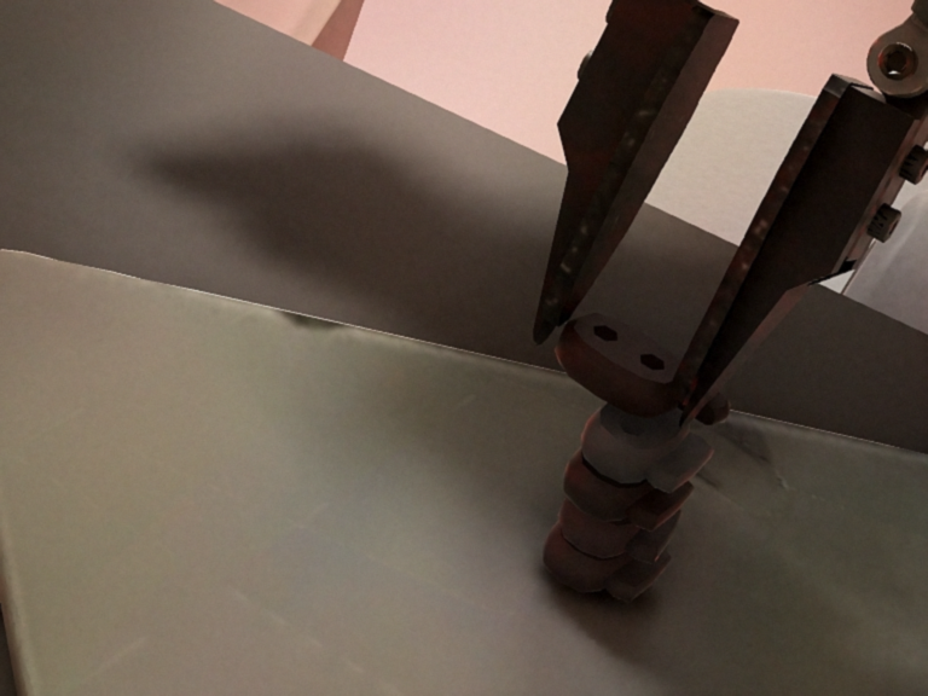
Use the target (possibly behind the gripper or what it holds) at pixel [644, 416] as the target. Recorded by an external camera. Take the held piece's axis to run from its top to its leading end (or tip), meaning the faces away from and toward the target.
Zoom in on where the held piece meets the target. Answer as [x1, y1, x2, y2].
[470, 220, 770, 520]
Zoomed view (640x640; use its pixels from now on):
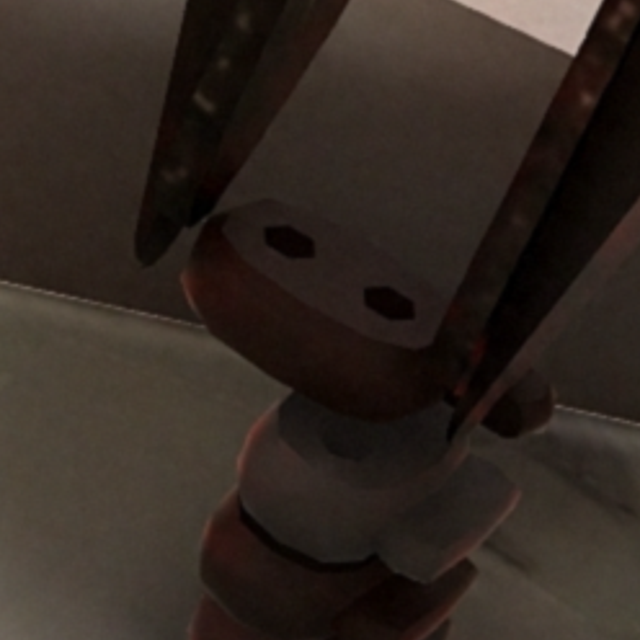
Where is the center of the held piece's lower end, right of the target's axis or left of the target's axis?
Left
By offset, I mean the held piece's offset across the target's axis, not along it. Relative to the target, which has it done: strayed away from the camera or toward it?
away
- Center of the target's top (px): (372, 419)
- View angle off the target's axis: 56.9 degrees
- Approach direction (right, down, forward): [-0.32, 0.77, 0.55]
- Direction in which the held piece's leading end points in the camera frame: [-0.30, 0.78, 0.55]
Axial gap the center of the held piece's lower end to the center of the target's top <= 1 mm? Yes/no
Yes
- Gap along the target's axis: 0.7 mm
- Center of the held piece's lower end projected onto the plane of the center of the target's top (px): (304, 354)
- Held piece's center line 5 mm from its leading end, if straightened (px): (330, 296)
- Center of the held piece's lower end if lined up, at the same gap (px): (375, 413)
